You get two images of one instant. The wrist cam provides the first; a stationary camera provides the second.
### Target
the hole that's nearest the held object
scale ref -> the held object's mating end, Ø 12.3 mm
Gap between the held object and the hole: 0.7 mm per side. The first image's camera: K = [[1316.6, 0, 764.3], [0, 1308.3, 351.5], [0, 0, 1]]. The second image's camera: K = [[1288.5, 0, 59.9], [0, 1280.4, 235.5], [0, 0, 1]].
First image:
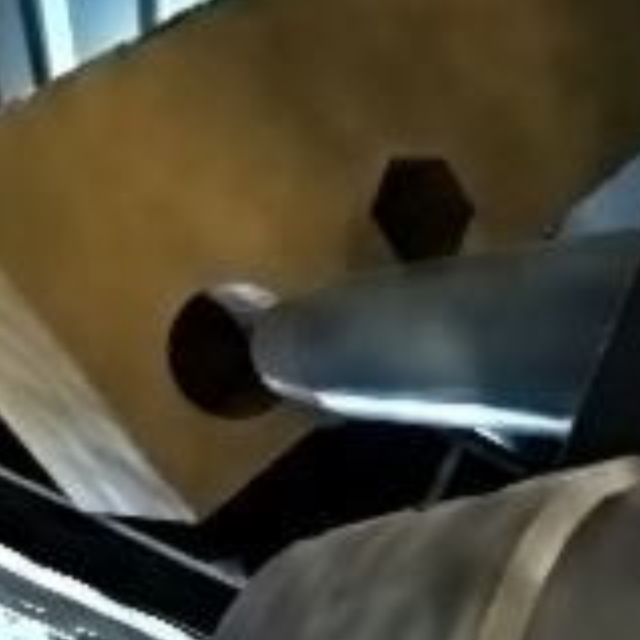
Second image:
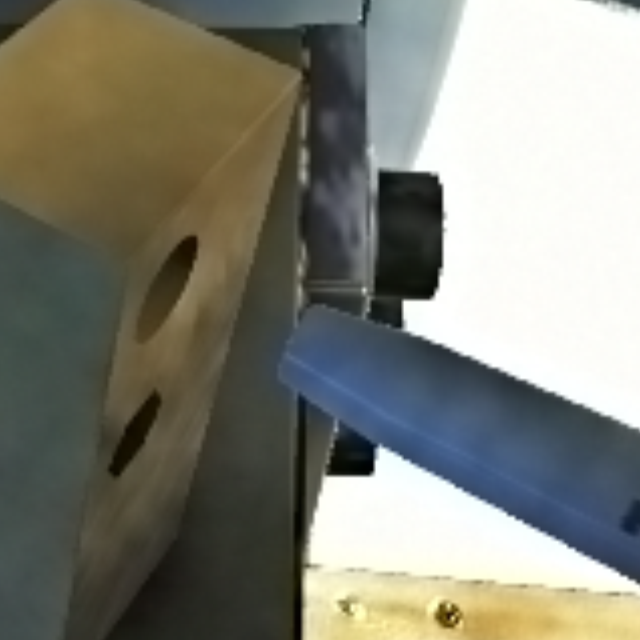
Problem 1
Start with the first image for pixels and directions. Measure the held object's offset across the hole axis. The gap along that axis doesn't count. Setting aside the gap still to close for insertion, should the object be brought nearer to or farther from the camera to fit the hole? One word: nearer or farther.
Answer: farther
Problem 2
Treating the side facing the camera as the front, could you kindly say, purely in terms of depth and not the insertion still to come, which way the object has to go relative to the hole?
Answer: Toward the back
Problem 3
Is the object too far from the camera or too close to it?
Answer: Too close to the camera, by 1.6 mm.
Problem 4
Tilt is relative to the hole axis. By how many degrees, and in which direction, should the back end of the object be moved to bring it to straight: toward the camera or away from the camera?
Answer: 2°, away from the camera
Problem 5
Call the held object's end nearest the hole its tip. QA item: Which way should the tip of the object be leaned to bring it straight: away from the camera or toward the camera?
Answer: The tip should be leaned 2° toward the camera.
